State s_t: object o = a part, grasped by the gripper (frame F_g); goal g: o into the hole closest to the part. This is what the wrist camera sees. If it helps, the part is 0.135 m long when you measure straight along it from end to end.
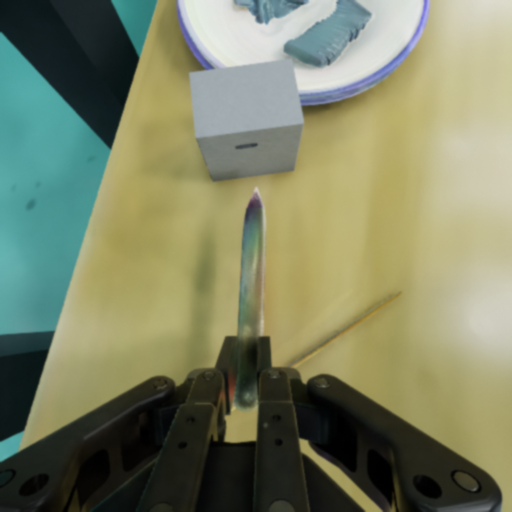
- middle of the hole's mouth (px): [246, 146]
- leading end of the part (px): [256, 186]
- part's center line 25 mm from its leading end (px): [254, 222]
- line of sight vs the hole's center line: 56°
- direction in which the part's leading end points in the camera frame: [0.04, -0.97, 0.22]
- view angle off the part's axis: 64°
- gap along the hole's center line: 28.0 mm
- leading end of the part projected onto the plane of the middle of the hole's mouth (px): [251, 148]
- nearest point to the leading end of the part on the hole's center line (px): [251, 184]
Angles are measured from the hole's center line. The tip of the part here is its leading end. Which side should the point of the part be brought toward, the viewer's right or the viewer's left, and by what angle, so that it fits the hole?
The viewer's left, 10°
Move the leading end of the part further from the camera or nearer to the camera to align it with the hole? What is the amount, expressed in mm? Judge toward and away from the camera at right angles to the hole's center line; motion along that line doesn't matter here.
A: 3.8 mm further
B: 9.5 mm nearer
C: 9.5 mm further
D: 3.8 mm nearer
D
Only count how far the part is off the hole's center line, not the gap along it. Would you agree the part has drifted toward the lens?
No
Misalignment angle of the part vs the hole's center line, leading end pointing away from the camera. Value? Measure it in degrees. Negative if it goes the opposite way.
1
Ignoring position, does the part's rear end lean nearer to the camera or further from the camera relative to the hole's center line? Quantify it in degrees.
1° nearer
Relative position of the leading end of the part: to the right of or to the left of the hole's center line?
right
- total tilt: 10°
